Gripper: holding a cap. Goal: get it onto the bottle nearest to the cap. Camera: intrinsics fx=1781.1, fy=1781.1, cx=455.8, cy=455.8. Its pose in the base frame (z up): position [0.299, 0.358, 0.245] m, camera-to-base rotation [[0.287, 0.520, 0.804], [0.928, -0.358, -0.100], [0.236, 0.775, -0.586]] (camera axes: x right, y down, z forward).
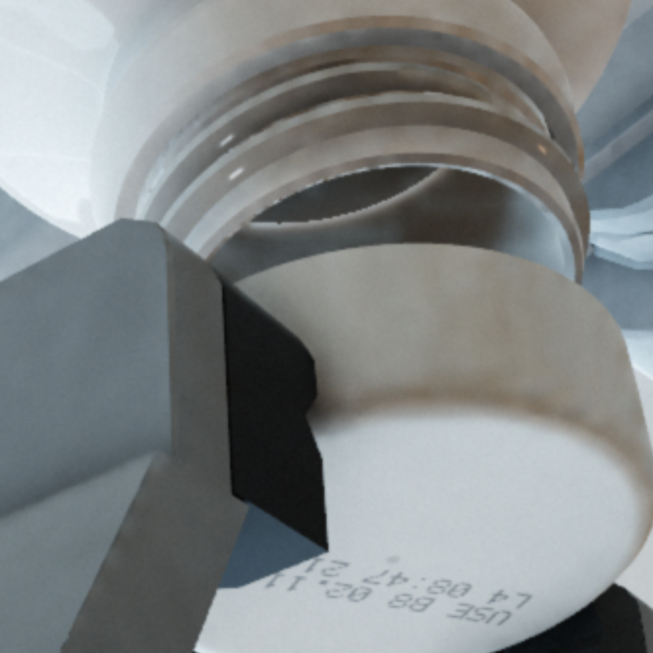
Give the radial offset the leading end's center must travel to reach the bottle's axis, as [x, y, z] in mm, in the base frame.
[0.3, 2.4, 0.0]

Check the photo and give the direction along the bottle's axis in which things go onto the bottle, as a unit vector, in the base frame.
[0.00, 0.00, -1.00]

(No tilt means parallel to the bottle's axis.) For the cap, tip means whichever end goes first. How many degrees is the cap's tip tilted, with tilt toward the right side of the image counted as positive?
5°

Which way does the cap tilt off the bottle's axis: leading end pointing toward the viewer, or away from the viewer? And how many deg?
3° toward

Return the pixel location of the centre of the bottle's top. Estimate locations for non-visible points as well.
(379, 315)

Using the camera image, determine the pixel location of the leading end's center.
(373, 411)

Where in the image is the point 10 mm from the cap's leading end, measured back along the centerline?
(392, 525)

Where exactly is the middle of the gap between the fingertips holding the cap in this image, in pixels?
(356, 456)

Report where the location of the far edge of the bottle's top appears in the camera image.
(413, 440)

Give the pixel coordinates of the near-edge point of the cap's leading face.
(323, 247)

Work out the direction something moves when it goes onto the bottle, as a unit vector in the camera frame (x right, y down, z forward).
[-0.24, -0.78, 0.59]

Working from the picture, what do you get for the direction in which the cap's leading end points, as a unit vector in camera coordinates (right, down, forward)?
[-0.16, -0.82, 0.55]

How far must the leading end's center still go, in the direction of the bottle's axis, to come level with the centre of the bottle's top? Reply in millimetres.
8.8 mm

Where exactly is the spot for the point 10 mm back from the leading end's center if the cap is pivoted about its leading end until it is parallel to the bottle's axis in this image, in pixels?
(402, 518)

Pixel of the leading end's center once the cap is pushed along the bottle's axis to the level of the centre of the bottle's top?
(349, 324)

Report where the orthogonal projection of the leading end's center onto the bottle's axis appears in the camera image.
(404, 401)
